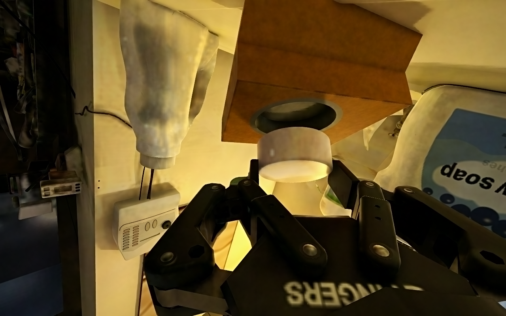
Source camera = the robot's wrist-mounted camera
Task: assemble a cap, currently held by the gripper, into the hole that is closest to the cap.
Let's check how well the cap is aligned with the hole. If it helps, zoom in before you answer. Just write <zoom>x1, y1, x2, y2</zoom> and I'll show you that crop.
<zoom>200, 40, 360, 200</zoom>
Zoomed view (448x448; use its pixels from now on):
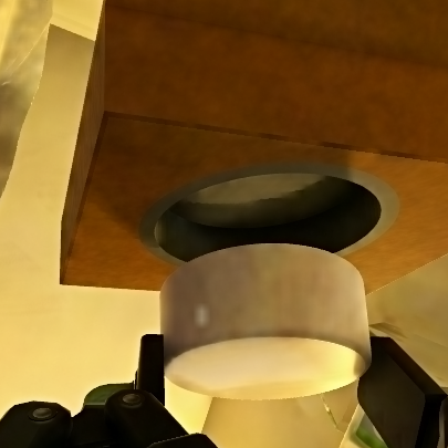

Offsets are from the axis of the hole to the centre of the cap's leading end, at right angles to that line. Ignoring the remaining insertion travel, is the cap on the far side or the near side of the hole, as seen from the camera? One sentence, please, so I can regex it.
It is on the far side.

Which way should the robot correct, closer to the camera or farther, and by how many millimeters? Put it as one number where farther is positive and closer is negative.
-12 mm

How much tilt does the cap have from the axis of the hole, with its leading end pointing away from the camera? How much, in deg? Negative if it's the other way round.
8

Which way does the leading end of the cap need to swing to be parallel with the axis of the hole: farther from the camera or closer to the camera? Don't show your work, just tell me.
Closer

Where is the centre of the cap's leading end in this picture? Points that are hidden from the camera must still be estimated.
(257, 293)

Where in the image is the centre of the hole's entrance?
(263, 230)

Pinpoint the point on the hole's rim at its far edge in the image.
(265, 268)

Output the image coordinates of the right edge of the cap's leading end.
(361, 285)

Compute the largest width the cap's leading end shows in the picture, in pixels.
203 px

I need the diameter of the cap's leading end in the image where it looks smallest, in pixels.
89 px

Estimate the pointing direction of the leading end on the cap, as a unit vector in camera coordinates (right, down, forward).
[0.02, -0.92, 0.39]

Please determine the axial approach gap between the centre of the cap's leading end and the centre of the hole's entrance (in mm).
15 mm

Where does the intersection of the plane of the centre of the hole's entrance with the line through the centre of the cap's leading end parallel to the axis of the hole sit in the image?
(254, 247)
